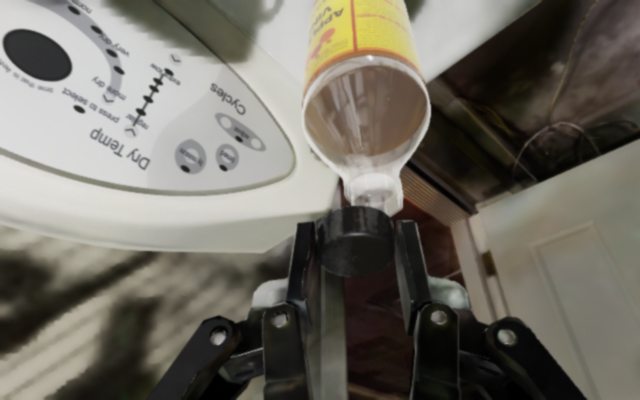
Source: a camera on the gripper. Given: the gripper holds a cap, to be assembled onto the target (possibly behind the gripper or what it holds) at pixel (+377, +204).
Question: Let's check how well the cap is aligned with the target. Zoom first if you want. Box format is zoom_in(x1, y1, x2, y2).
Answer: zoom_in(250, 130, 430, 310)
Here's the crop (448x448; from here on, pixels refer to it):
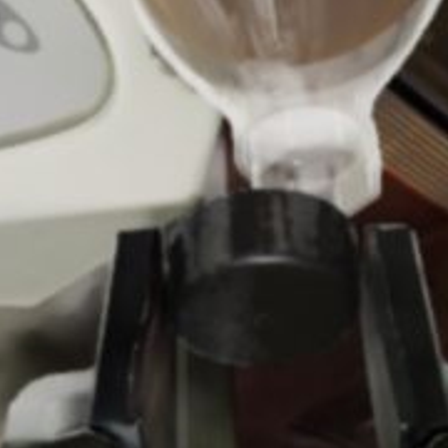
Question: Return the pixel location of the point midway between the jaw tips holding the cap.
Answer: (263, 258)
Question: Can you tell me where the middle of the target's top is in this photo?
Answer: (316, 185)
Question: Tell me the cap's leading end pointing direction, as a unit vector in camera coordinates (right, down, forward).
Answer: [0.01, -0.75, 0.66]
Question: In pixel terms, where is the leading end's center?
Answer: (261, 248)
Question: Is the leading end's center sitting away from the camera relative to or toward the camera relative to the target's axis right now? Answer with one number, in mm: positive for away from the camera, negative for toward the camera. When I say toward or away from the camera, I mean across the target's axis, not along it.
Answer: -14.0
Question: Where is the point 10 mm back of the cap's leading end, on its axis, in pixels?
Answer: (264, 300)
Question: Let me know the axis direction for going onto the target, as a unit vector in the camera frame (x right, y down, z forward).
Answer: [0.00, -0.76, 0.65]
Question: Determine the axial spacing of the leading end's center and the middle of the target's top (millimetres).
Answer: 23.4 mm
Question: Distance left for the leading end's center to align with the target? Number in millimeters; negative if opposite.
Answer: -10.1
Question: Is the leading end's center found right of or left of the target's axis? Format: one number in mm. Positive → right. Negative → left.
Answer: -10.1
